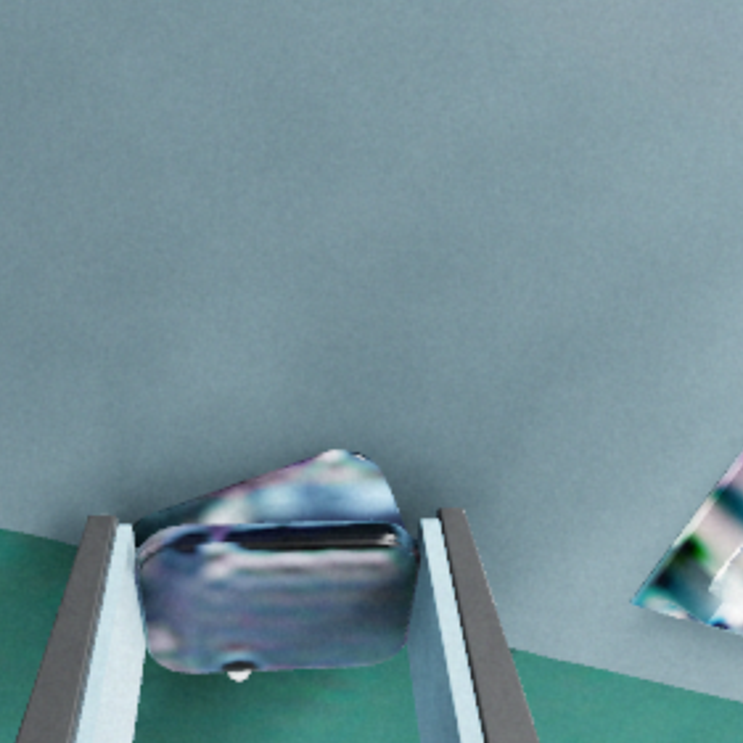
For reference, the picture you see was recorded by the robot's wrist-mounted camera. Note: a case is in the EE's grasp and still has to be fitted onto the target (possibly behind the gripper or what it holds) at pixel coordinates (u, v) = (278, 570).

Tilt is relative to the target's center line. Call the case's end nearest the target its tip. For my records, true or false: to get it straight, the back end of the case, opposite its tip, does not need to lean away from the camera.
True
